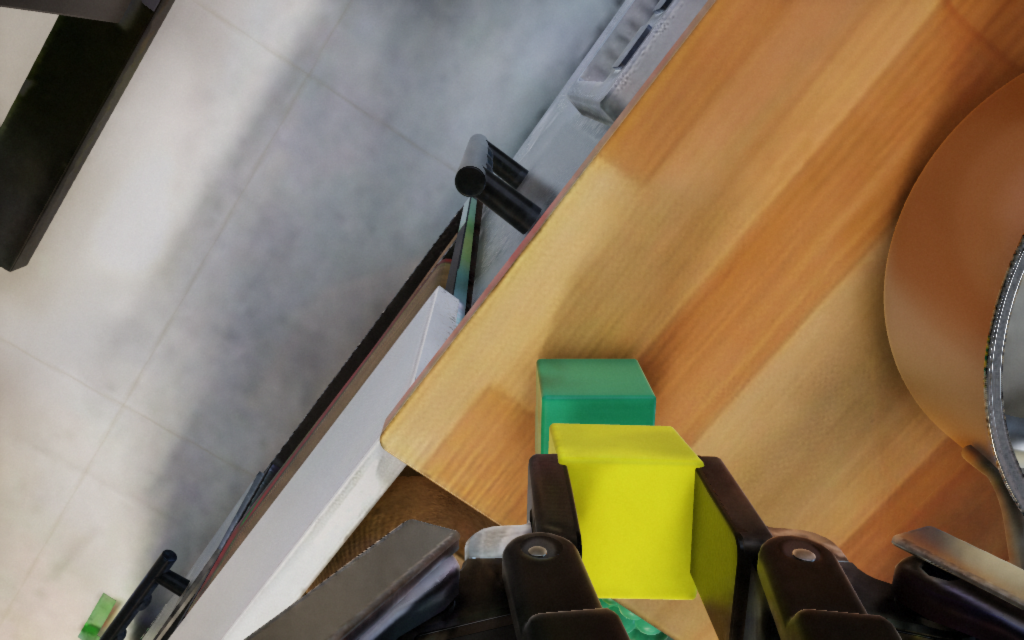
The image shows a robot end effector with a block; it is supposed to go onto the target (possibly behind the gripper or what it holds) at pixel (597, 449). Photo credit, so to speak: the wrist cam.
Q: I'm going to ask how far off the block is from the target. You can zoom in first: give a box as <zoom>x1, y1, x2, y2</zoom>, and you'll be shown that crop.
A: <zoom>530, 350, 790, 610</zoom>
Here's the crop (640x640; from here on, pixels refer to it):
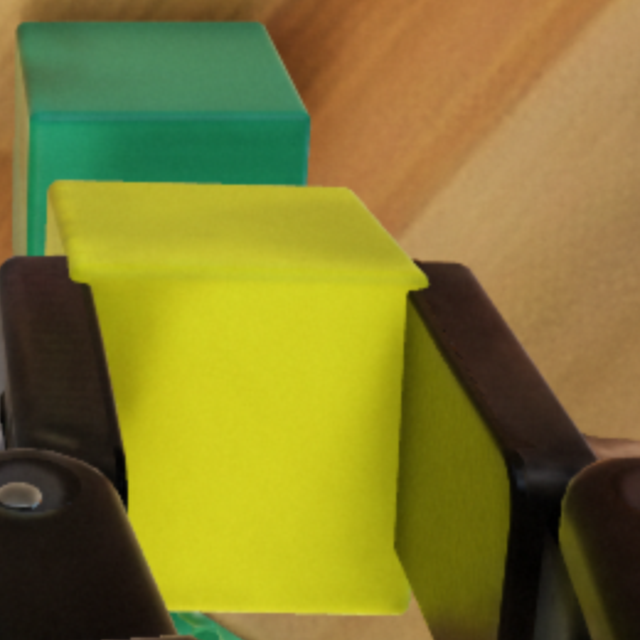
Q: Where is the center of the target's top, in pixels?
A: (166, 244)
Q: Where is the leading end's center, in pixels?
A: (193, 329)
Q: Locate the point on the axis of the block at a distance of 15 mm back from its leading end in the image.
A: (217, 384)
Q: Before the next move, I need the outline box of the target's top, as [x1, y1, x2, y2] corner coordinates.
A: [26, 116, 312, 368]
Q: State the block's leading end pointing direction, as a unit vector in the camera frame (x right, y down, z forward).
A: [-0.02, -0.12, 0.99]
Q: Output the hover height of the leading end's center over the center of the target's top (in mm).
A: 17.9
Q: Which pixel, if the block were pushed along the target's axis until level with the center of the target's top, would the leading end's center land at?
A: (170, 245)
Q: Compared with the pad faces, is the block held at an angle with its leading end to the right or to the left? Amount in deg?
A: 0°
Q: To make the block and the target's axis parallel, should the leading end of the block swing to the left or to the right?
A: Right
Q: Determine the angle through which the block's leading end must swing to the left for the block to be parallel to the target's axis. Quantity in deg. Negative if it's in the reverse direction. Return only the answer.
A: -3
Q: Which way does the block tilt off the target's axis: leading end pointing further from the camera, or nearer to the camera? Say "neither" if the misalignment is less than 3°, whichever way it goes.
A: Further
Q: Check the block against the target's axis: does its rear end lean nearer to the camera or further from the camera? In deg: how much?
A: 10° nearer
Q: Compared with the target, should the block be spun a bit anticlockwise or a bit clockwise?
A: anticlockwise
